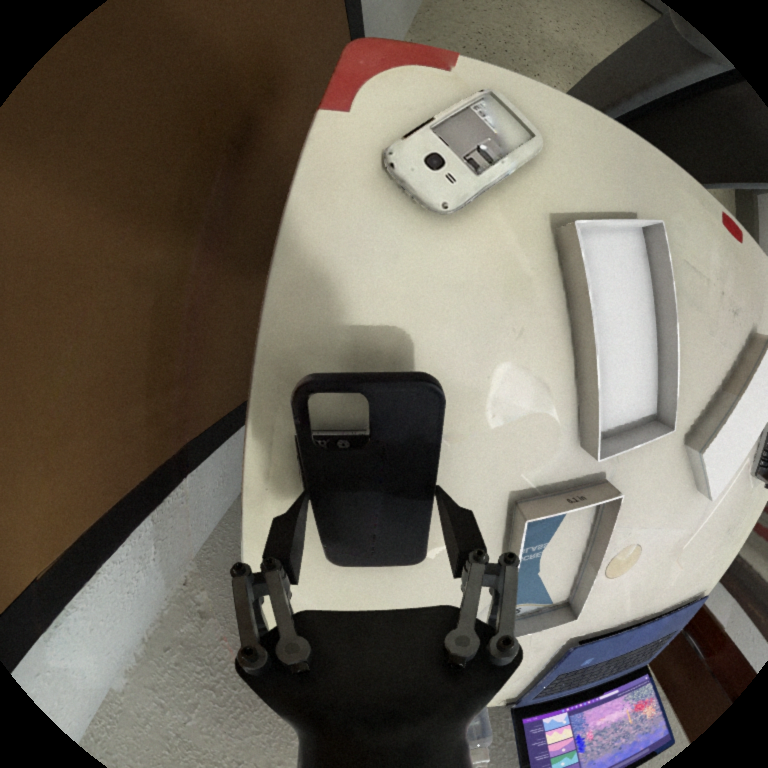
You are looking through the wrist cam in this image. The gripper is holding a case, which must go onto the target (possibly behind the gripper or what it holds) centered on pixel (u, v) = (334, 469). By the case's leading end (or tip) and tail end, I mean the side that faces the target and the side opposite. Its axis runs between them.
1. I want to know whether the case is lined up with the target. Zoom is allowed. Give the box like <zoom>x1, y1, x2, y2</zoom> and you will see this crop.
<zoom>140, 260, 530, 650</zoom>
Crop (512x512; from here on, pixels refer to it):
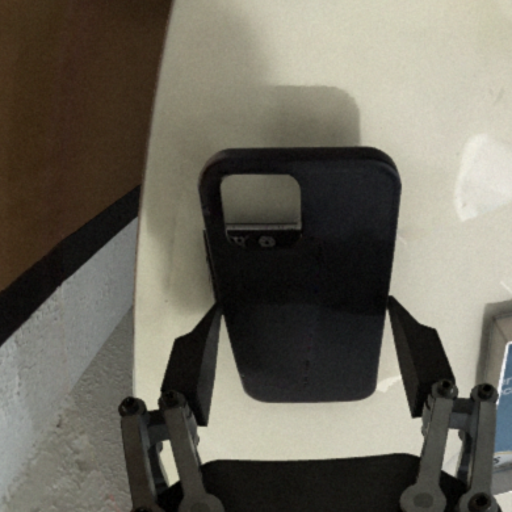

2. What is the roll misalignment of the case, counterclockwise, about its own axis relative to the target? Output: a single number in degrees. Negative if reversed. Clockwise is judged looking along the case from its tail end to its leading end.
0

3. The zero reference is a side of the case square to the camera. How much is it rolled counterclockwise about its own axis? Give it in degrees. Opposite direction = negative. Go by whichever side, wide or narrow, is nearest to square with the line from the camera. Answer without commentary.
2

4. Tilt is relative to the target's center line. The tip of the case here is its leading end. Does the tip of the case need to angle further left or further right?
Further right

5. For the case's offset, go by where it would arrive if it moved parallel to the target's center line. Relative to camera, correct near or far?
Far

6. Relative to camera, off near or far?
Near

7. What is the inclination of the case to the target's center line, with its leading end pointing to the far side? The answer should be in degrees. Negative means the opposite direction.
-14
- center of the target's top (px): (255, 275)
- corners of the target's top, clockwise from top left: (200, 227), (303, 227), (307, 318), (213, 315)
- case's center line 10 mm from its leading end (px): (305, 314)
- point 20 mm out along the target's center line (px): (248, 295)
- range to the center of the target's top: 22.3 cm
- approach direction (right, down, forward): [0.02, -0.24, 0.97]
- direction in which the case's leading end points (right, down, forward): [-0.04, -0.48, 0.88]
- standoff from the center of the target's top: 22.9 mm
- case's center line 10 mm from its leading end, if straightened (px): (303, 310)
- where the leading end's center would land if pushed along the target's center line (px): (307, 275)
